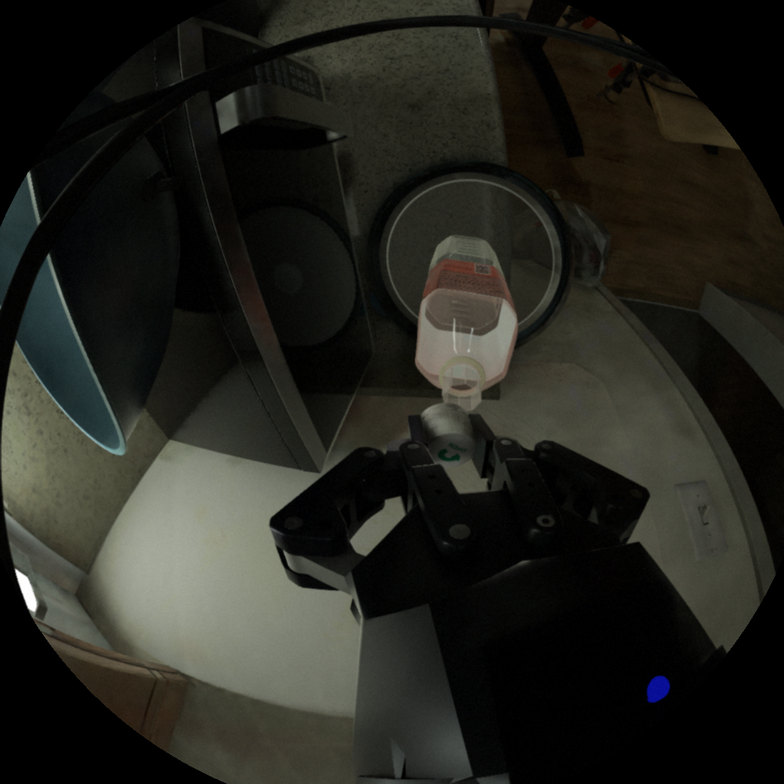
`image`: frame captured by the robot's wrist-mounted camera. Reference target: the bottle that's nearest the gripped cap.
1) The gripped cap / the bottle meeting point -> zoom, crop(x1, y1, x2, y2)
crop(380, 360, 510, 490)
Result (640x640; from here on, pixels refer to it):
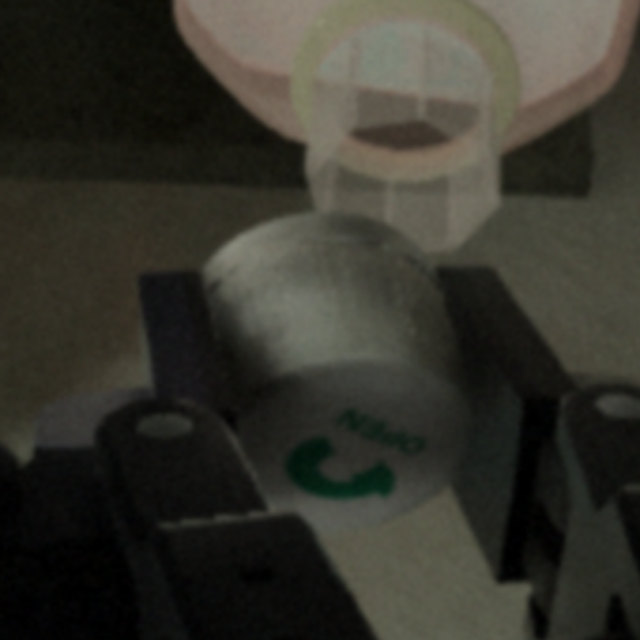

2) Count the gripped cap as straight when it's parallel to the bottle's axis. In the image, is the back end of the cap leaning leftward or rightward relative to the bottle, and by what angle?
Rightward, 13.0°

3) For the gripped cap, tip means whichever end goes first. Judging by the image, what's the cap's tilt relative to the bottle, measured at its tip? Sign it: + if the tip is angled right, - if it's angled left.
-13.0°

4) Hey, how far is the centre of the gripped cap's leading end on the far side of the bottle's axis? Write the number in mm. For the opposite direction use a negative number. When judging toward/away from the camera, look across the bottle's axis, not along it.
4

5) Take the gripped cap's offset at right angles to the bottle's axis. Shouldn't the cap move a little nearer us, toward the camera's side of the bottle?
Yes

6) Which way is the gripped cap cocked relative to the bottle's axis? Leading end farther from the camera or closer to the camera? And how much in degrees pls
Farther, 3.3°

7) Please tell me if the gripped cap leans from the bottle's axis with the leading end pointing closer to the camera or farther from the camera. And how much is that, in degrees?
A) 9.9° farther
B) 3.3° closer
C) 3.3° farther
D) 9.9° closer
C
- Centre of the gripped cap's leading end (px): (309, 309)
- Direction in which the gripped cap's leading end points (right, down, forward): [-0.01, -0.61, 0.79]
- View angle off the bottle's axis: 41.7°
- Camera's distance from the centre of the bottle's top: 18.4 cm
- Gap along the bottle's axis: 18 mm
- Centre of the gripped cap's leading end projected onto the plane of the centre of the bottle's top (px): (322, 207)
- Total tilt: 13.4°
